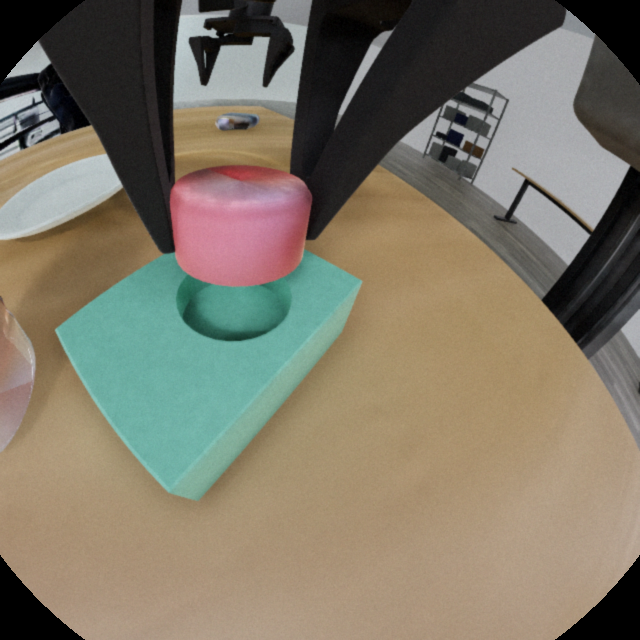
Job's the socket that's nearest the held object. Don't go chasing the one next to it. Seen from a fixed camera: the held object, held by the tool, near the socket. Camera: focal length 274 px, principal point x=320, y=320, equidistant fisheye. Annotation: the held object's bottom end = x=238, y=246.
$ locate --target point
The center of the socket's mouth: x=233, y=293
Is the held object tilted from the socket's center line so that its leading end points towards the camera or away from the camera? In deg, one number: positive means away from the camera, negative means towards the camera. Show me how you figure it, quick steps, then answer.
If it were straight, the held object would be seen about 55° from end-on
It's seen about 59° from end-on
Its rear end leans 59 - 55 = 4° away from the camera, so its leading end points towards the camera
Answer: -4
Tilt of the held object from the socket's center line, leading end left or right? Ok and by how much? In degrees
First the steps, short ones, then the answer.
Leading end at x=238, y=246
10 mm back along its center line: x=239, y=209
If it were straight, that would be at x=239, y=210
The difference has a component of 0.0 px right
At about 4.32 px/mm, that's 0.0 / 4.32 = 0.0 mm
Its rear end leans asin(0.0 / 10) = 0° that way
Answer: 0 degrees
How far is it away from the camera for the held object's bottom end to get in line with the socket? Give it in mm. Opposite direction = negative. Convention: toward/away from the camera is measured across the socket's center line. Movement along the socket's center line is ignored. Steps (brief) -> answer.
Leading end at x=238, y=246, socket at x=233, y=293
Gap along the axis ≈ 16.0 mm
Pushed straight in, it lands at x=239, y=291
Its miss has a component of 1.0 px away from the camera
Scale that way ≈ 2.42 px/mm
Offset = 1.0 / 2.42 = 0.4 mm
Answer: -0.4
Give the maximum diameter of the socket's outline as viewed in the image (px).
116 px
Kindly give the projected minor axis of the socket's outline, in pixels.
83 px
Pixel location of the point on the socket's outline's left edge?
x=175, y=296
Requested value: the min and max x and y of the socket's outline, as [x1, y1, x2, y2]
[176, 257, 291, 341]
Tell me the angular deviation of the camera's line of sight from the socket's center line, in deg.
46 degrees
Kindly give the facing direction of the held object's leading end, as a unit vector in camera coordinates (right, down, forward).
[-0.18, 0.69, 0.70]
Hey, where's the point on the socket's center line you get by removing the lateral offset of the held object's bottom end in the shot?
x=232, y=247
